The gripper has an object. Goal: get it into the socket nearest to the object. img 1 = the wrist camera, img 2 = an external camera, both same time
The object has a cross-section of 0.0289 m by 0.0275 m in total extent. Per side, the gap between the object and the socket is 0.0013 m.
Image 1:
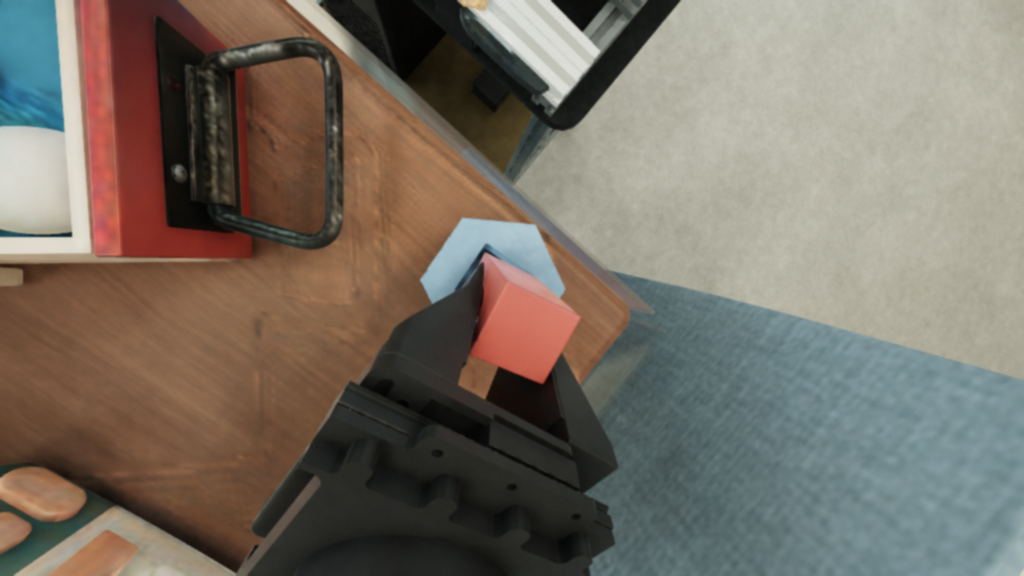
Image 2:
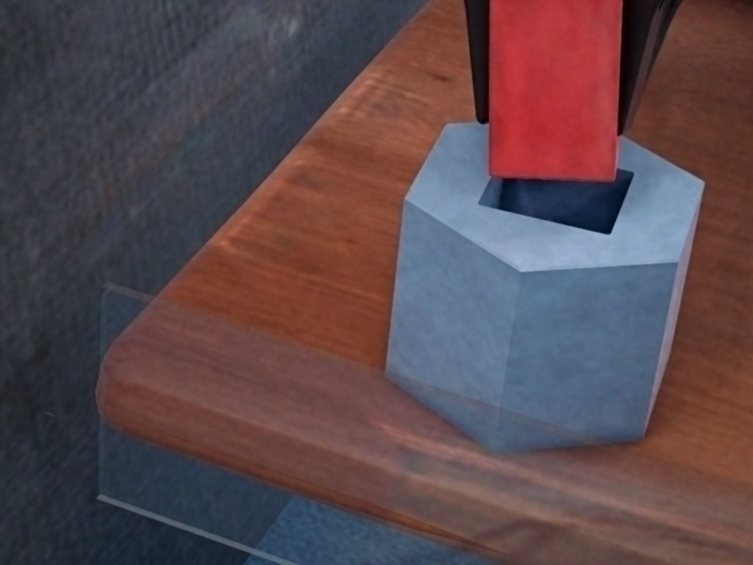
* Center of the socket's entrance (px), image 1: (495, 285)
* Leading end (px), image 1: (498, 289)
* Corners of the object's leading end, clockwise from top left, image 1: (484, 251), (536, 277), (510, 325), (458, 302)
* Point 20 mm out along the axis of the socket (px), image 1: (499, 287)
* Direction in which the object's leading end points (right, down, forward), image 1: [-0.19, -0.25, 0.95]
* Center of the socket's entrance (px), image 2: (557, 188)
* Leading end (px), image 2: (555, 158)
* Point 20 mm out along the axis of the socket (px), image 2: (569, 114)
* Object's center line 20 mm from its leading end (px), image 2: (557, 77)
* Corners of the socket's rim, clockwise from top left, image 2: (508, 143), (635, 172), (610, 235), (477, 204)
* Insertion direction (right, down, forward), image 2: [-0.09, 0.82, 0.56]
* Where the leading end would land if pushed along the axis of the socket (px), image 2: (551, 183)
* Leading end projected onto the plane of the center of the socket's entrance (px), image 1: (496, 288)

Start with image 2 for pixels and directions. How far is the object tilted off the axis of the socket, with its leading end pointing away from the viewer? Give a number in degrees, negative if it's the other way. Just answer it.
-8.6

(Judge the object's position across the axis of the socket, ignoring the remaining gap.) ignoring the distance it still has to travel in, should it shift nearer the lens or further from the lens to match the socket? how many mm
nearer the lens, 1.5 mm

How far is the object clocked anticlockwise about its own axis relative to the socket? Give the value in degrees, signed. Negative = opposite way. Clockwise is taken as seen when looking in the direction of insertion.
7.9

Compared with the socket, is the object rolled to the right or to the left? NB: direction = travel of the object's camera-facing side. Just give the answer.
Right

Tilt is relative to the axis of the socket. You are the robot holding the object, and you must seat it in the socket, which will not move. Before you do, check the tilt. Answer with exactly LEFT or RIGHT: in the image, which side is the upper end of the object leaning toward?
LEFT

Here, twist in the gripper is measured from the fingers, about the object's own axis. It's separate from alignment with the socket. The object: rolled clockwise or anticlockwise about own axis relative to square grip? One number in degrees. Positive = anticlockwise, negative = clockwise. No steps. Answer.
7.6

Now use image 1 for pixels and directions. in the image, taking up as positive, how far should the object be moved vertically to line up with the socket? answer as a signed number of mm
+2.0 mm
